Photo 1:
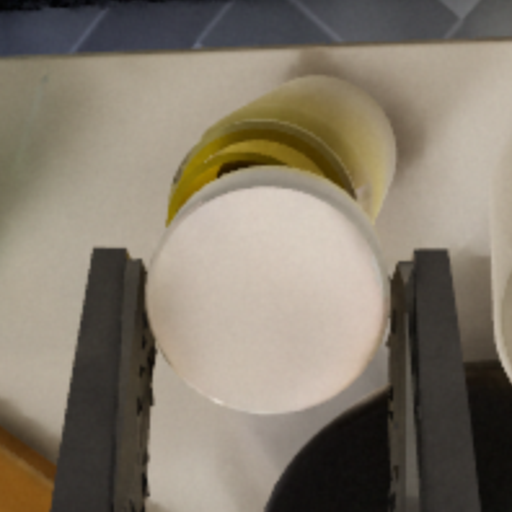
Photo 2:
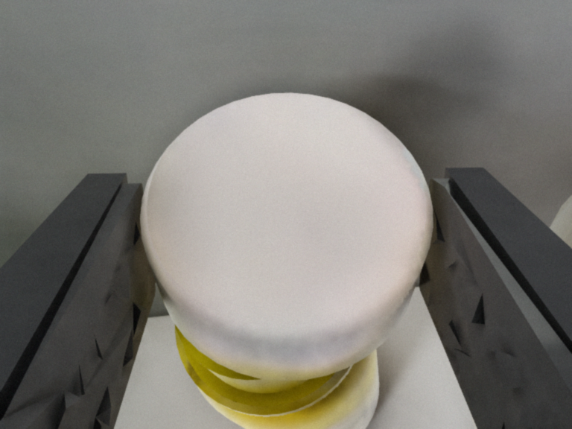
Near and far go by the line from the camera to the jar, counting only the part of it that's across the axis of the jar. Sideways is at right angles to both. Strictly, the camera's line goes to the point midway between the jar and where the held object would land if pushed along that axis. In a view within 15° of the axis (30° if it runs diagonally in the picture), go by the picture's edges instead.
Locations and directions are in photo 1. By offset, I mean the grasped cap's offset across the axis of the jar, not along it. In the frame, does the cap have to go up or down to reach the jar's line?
It has to go up in the frame.

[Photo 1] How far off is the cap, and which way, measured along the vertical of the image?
1.5 mm toward the bottom

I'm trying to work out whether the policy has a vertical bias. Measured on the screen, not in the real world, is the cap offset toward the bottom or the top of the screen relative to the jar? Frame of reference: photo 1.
Bottom

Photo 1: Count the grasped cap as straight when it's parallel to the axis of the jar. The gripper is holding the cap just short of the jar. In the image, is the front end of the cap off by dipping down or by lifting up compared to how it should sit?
down

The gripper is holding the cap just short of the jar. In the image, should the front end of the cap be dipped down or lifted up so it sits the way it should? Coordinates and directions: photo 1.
up

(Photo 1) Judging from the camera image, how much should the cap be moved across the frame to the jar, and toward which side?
7.4 mm toward the left

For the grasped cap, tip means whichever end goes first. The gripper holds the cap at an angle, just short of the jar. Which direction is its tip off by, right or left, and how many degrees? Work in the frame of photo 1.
Left, 9 degrees

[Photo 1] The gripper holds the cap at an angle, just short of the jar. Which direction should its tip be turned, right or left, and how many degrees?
Right, 9 degrees

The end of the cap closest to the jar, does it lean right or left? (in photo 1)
It leans left.
